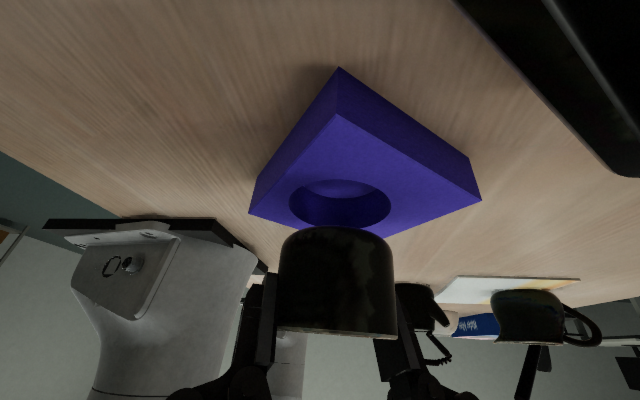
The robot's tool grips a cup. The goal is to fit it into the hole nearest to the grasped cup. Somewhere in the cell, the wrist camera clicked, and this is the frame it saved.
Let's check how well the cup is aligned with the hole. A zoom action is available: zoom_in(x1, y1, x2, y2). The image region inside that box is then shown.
zoom_in(210, 110, 460, 360)
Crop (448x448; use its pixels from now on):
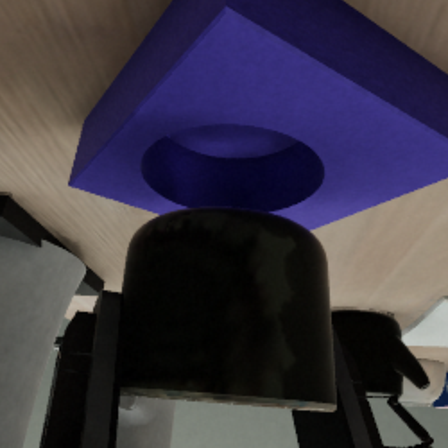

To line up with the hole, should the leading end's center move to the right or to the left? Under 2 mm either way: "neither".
neither

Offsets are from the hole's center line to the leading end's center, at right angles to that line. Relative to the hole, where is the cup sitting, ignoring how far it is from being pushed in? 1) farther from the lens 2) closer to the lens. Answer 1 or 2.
2

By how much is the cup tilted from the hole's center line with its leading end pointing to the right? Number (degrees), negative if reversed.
0

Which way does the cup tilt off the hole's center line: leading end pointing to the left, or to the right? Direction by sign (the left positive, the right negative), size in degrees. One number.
0
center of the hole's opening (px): (230, 177)
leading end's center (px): (226, 237)
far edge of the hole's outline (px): (229, 214)
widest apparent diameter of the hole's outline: 184 px
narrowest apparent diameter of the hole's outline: 90 px
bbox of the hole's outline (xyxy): [140, 124, 324, 214]
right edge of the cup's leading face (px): (314, 241)
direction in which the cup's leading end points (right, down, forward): [0.07, -0.87, 0.48]
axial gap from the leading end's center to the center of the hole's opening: 23.2 mm
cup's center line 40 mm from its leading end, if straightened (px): (221, 385)
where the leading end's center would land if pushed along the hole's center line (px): (229, 171)
